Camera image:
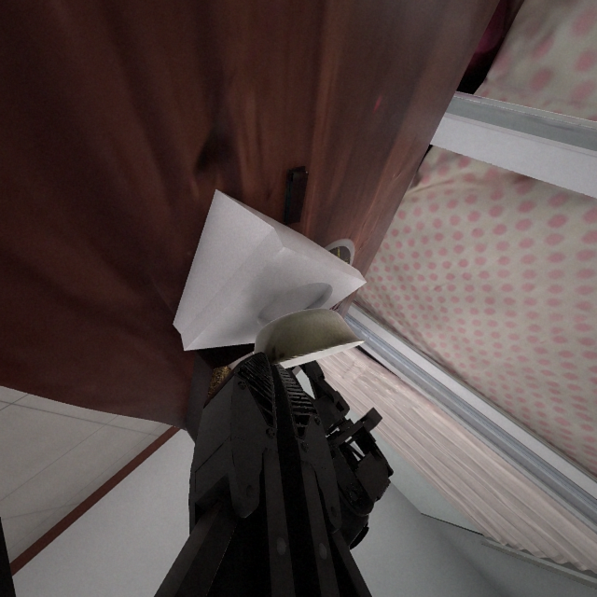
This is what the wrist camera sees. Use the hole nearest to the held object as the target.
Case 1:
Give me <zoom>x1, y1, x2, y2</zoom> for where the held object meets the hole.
<zoom>190, 210, 370, 390</zoom>
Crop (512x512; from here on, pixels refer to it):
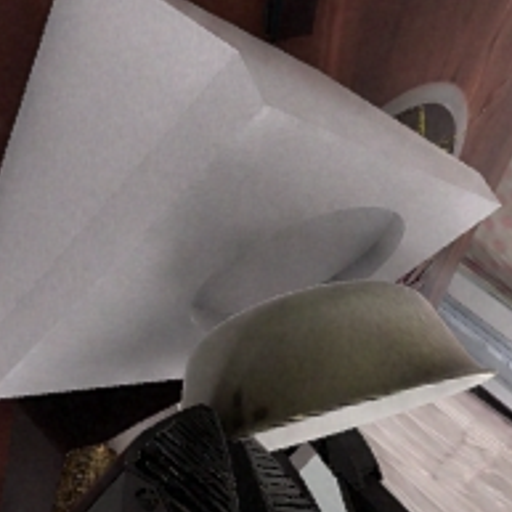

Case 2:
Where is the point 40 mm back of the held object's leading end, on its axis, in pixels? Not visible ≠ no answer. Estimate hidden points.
(331, 423)

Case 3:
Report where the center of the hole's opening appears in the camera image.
(301, 277)

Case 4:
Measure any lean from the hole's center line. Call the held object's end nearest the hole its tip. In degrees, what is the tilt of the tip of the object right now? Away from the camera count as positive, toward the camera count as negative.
-4°

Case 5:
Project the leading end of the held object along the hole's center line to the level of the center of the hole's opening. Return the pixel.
(283, 273)

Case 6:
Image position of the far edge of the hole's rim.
(315, 310)

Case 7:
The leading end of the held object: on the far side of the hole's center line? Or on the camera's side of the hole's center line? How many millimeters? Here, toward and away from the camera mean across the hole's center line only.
Unclear from this view: somewhere between 15.0 mm to the camera's side and 4.0 mm to the camera's side. I'd look again from closer, or from another side.

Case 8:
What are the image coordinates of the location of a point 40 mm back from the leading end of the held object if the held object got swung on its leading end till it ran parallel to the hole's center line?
(348, 416)

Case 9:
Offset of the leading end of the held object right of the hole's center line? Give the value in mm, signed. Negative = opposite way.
-5.6

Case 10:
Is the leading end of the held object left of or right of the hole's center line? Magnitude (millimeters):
Left, 5.6 mm

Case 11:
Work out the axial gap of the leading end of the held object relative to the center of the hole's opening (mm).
15.0 mm

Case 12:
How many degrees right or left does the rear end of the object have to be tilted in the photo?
9° right.

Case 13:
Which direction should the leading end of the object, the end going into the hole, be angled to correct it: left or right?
left

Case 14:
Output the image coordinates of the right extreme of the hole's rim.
(405, 228)

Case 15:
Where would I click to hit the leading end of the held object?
(299, 309)

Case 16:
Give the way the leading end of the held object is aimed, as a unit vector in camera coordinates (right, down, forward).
[-0.27, -0.90, 0.34]
